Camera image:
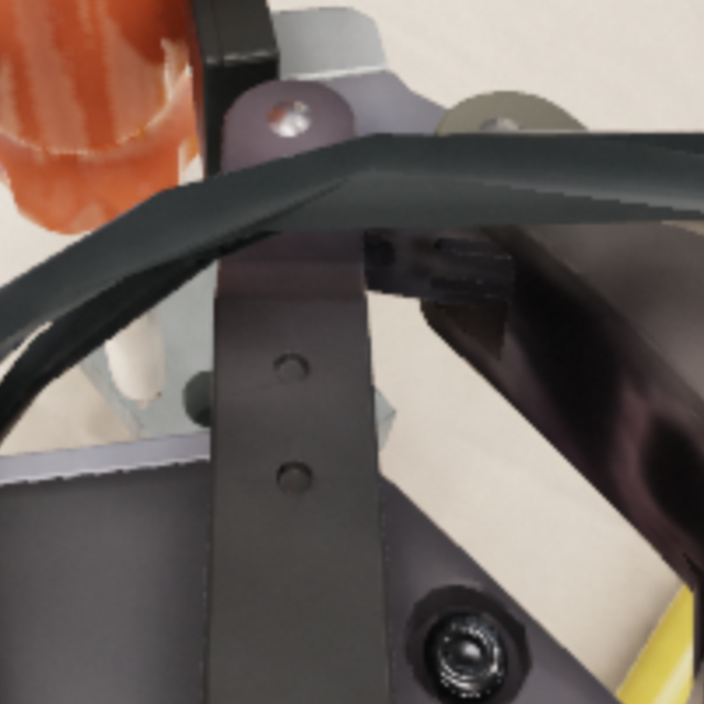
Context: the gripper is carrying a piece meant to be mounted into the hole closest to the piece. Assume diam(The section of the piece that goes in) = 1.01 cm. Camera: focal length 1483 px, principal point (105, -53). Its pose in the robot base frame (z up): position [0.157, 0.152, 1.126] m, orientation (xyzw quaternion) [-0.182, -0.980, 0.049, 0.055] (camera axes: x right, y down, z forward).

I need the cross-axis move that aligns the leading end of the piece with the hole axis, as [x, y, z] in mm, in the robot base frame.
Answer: [-13.3, -0.9, -0.2]
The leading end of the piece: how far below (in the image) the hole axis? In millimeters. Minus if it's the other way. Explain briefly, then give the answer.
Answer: Leading end at (145, 399), hole at (211, 398)
Gap along the axis ≈ 24.9 mm
Pushed straight in, it lands at (154, 428)
Its miss has a component of 28.6 px down in the image
Scale that way ≈ 4.98 px/mm
Offset = 28.6 / 4.98 = 5.7 mm
So: 5.7
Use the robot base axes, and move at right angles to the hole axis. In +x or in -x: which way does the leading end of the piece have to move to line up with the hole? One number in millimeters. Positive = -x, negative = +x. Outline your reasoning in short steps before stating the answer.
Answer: Move right ≈ 12.0 mm, along [-0.93, 0.32, 0.17]
Move down in the image ≈ -5.7 mm, along [0.37, 0.84, 0.40]
x: 12.0 × -0.93 + -5.7 × 0.37 = -13.3 mm
So: 13.3
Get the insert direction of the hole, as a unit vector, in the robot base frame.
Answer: [-0.02, 0.43, -0.90]
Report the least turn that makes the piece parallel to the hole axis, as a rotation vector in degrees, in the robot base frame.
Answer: [-5, 2, 1]
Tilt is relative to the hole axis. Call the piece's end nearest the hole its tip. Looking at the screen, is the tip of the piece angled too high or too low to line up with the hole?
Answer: Too low
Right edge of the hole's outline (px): (240, 398)
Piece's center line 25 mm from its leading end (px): (136, 352)
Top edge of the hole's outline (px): (210, 369)
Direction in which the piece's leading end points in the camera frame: [0.09, 0.58, 0.81]
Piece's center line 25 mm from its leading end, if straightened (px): (135, 365)
